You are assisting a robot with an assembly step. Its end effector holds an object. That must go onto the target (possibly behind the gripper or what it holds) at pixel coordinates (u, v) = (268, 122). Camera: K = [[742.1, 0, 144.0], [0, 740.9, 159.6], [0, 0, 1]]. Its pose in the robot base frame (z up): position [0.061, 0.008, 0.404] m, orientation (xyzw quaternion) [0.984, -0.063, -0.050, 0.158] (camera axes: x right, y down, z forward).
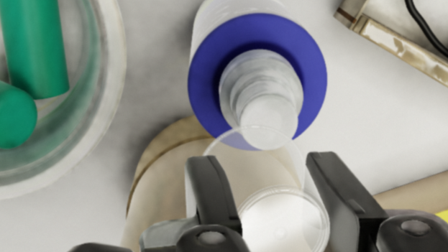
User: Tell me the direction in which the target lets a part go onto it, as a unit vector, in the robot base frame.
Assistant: [0.00, 0.00, -1.00]
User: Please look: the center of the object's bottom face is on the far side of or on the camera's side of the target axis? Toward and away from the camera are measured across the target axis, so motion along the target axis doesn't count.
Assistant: far side
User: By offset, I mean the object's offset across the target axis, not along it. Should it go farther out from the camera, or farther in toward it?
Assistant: Farther in toward the camera, 1 mm.
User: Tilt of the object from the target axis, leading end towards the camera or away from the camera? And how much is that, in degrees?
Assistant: towards, 3 deg
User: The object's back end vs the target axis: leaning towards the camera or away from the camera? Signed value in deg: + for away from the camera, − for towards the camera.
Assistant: 3
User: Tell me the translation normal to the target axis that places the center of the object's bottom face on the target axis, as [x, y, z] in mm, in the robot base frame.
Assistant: [7.6, 2.3, 0.0]
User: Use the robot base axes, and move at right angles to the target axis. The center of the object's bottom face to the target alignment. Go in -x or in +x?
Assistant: +x
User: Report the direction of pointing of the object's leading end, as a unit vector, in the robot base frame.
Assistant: [-0.12, 0.03, -0.99]
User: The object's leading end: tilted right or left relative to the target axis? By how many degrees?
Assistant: left, 7 deg
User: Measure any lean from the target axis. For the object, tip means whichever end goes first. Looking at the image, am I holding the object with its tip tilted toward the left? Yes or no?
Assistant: Yes
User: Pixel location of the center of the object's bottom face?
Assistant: (251, 177)
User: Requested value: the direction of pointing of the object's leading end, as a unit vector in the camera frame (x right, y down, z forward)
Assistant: [-0.05, -0.33, 0.94]
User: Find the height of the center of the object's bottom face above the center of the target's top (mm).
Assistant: 39 mm
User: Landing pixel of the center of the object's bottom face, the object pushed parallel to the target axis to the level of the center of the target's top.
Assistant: (243, 132)
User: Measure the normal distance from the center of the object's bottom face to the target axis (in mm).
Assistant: 8 mm
